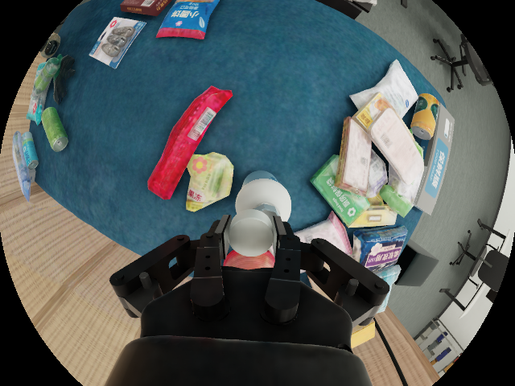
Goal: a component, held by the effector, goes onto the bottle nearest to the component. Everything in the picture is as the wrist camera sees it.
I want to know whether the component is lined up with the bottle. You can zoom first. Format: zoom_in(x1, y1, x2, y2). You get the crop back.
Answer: zoom_in(200, 180, 300, 280)
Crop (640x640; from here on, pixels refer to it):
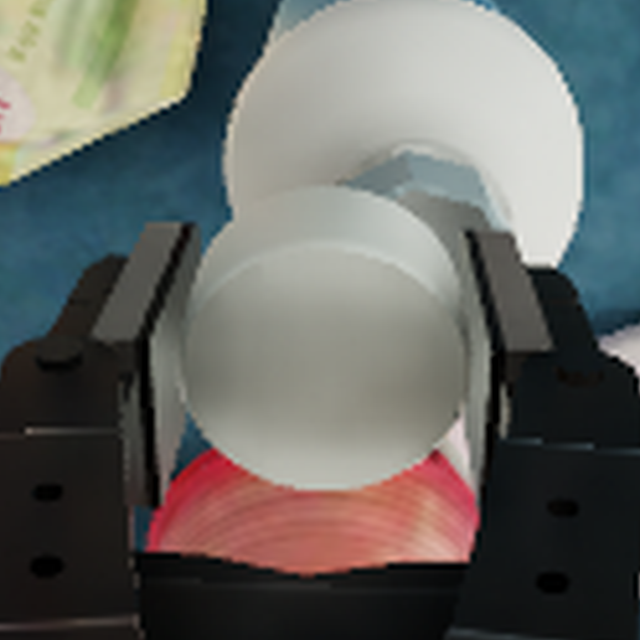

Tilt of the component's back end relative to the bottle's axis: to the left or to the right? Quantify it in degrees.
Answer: 0°

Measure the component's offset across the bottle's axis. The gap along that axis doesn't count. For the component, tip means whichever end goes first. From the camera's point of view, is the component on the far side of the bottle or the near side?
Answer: The near side

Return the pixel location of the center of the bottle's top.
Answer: x=422, y=275

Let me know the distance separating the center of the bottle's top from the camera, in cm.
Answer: 17.3 cm

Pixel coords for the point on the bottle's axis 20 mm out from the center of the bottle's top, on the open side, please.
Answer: x=432, y=336

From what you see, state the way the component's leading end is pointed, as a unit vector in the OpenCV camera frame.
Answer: [-0.02, -0.28, 0.96]

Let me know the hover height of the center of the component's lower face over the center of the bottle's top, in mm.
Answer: 19 mm

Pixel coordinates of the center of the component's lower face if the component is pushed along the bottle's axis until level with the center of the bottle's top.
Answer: x=328, y=255
